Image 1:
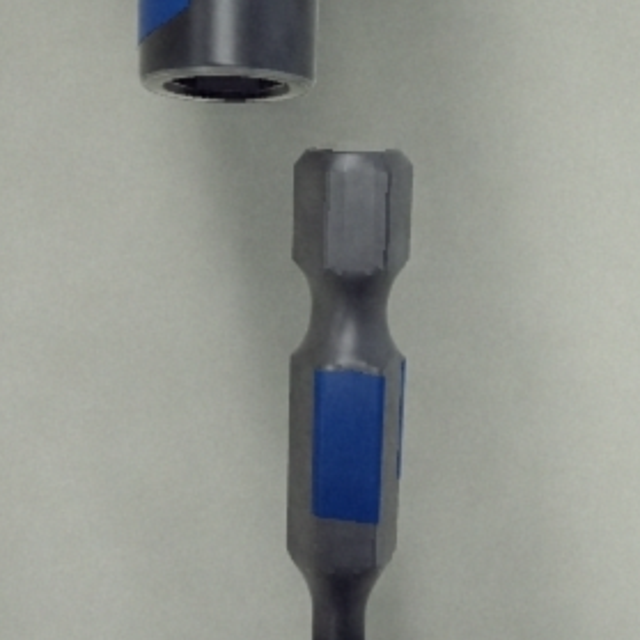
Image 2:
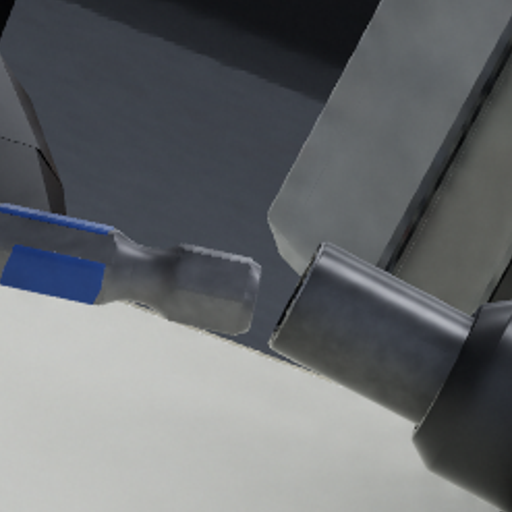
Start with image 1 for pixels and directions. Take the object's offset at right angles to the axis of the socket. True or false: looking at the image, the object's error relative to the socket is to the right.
True
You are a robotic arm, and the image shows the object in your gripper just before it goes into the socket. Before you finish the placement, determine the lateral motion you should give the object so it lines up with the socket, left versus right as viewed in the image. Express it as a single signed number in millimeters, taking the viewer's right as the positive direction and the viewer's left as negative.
-7.5 mm
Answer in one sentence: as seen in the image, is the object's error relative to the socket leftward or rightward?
Its error is rightward.
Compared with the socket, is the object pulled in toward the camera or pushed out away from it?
Pushed out
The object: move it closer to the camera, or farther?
Closer
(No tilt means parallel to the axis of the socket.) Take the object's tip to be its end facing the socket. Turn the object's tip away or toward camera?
away
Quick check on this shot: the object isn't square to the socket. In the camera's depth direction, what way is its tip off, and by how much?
Toward the camera, 15°
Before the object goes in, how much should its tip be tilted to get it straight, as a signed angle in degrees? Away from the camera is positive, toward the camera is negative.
+15°
